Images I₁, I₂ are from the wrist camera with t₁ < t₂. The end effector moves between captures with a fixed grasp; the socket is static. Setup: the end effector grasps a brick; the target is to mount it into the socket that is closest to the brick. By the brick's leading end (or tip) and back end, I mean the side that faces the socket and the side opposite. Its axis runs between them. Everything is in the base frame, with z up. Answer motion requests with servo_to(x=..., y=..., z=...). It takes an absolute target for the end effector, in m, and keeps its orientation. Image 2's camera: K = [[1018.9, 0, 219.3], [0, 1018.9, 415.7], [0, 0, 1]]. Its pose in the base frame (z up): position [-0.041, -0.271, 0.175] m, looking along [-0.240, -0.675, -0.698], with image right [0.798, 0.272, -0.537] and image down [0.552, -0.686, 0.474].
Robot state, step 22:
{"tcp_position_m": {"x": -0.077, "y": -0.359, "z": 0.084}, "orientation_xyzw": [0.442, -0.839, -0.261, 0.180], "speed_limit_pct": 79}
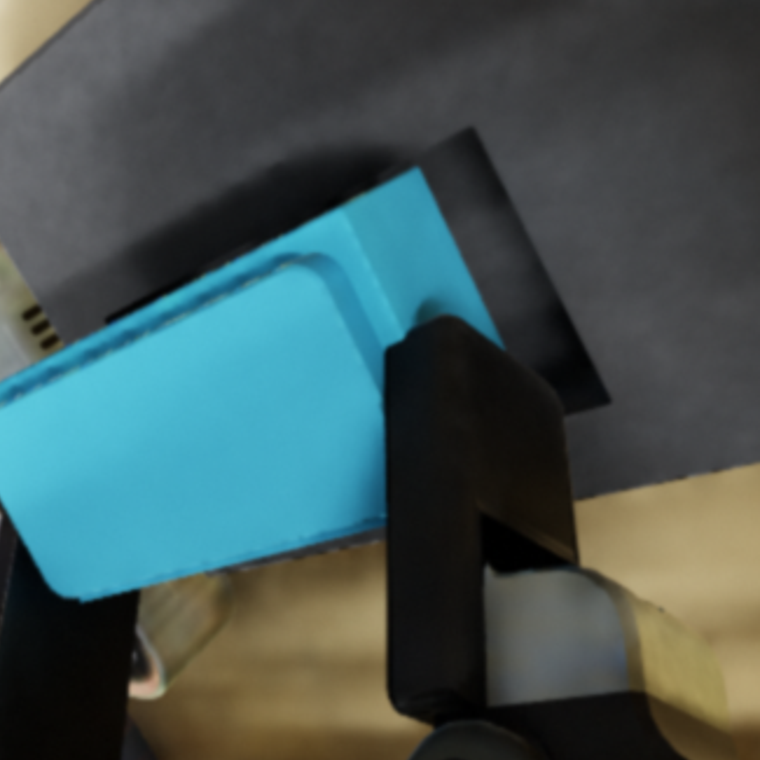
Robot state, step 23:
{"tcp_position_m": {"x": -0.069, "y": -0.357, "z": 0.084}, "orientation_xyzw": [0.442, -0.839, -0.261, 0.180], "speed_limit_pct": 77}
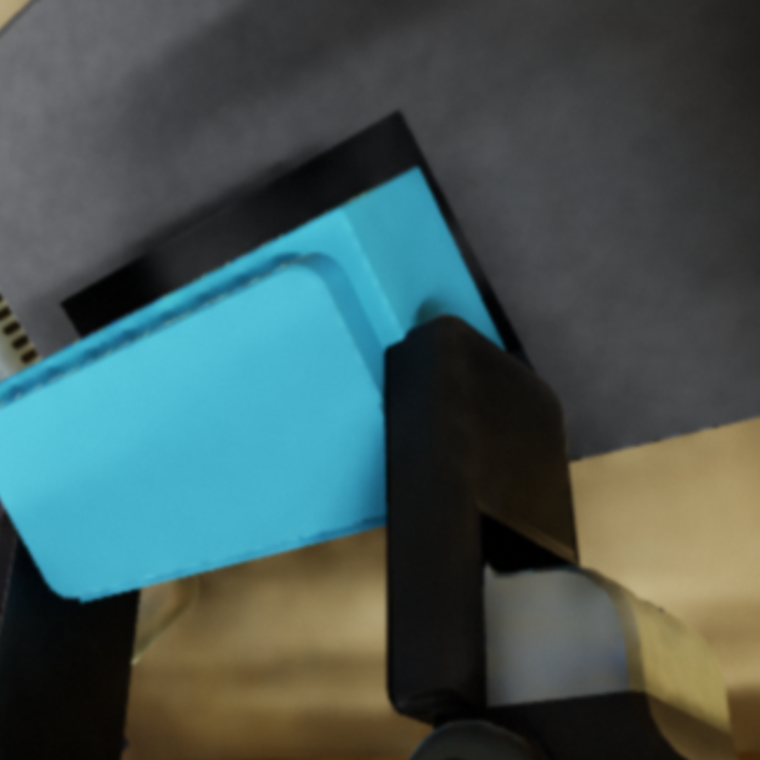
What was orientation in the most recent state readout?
[0.442, -0.839, -0.261, 0.180]
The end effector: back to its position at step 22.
servo_to(x=-0.077, y=-0.359, z=0.084)
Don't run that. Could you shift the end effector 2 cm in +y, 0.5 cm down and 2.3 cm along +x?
servo_to(x=-0.046, y=-0.337, z=0.079)
